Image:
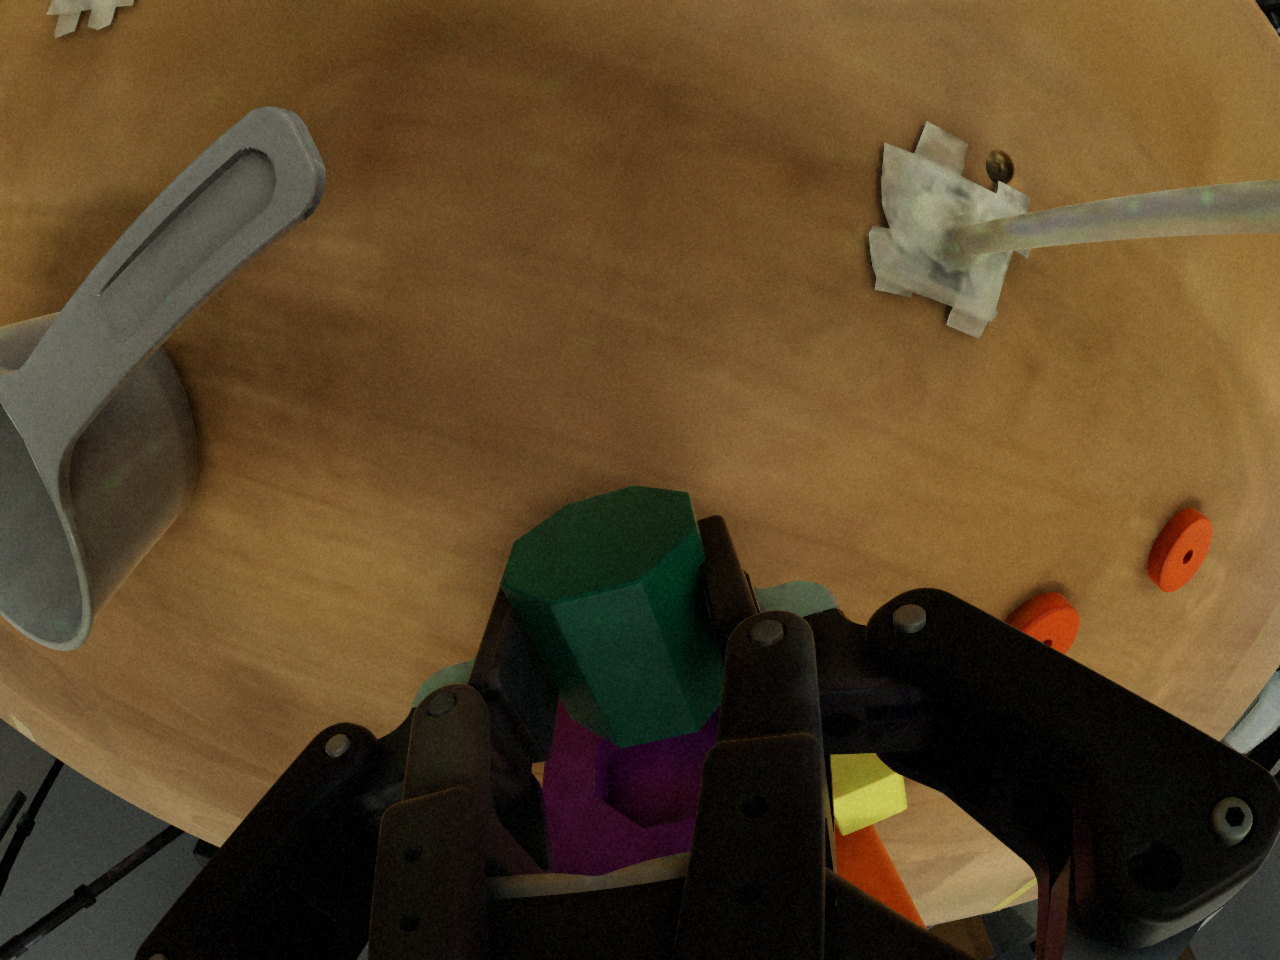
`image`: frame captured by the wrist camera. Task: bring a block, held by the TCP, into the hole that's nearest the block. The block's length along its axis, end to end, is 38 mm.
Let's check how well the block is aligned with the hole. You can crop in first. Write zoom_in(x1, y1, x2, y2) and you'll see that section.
zoom_in(340, 400, 880, 940)
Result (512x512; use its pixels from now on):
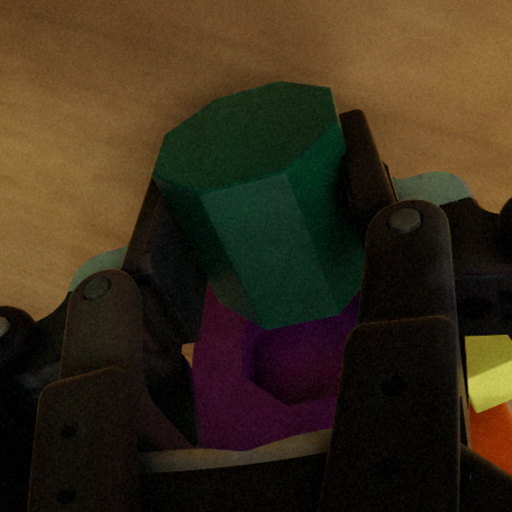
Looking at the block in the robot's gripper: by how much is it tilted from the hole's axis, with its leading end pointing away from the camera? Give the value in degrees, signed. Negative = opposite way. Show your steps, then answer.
If it were straight, the block would be seen about 45° from end-on
It's seen about 48° from end-on
Its tail end leans 48 - 45 = 3° further from the camera, so its leading end points nearer to the camera
Answer: -3
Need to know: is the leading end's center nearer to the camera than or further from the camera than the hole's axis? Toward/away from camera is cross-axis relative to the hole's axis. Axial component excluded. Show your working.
Leading end at (298, 263), hole at (313, 336)
Gap along the axis ≈ 23.2 mm
Pushed straight in, it lands at (321, 320)
Its miss has a component of 11.7 px further from the camera
Scale that way ≈ 2.98 px/mm
Offset = 11.7 / 2.98 = 3.9 mm
Answer: further
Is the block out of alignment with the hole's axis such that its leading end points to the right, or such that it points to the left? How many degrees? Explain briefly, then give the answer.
Leading end at (298, 263)
30 mm back along its center line: (257, 160)
If it were straight, that would be at (258, 165)
The difference has a component of 0.1 px to the right
At about 4.96 px/mm, that's 0.1 / 4.96 = 0.0 mm
Its tail end leans asin(0.0 / 30) = 0° that way
Answer: 0°
